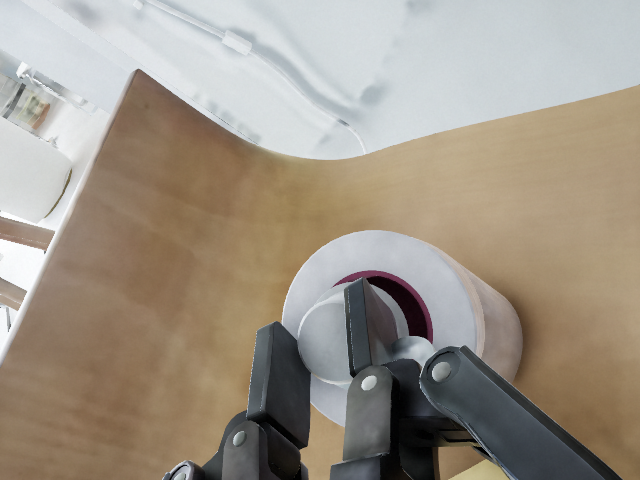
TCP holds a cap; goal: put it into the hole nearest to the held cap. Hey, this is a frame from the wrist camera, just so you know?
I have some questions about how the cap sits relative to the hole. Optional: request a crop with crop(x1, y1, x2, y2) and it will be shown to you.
crop(260, 210, 510, 460)
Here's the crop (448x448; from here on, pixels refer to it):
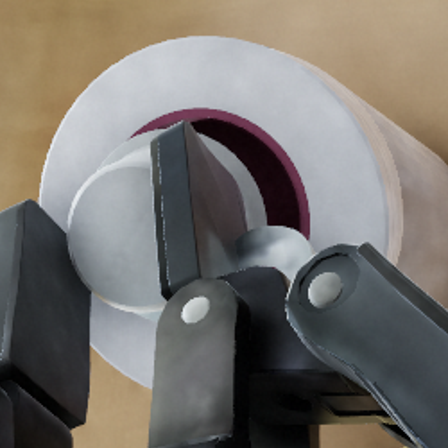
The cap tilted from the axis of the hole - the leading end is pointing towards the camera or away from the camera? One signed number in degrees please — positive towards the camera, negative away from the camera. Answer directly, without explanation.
-1
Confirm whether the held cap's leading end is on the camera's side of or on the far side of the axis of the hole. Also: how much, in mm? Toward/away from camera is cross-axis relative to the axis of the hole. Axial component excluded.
Far side, 6 mm
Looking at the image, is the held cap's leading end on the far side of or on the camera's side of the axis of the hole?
Far side
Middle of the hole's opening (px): (200, 217)
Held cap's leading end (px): (172, 225)
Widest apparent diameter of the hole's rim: 204 px
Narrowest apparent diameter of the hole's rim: 189 px
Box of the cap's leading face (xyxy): [84, 128, 268, 323]
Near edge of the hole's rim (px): (295, 190)
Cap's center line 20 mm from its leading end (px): (138, 235)
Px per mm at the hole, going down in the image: 5.1
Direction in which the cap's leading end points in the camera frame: [0.38, 0.08, 0.92]
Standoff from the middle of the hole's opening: 1 mm
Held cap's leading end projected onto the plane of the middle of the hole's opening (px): (173, 225)
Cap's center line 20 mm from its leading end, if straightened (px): (136, 235)
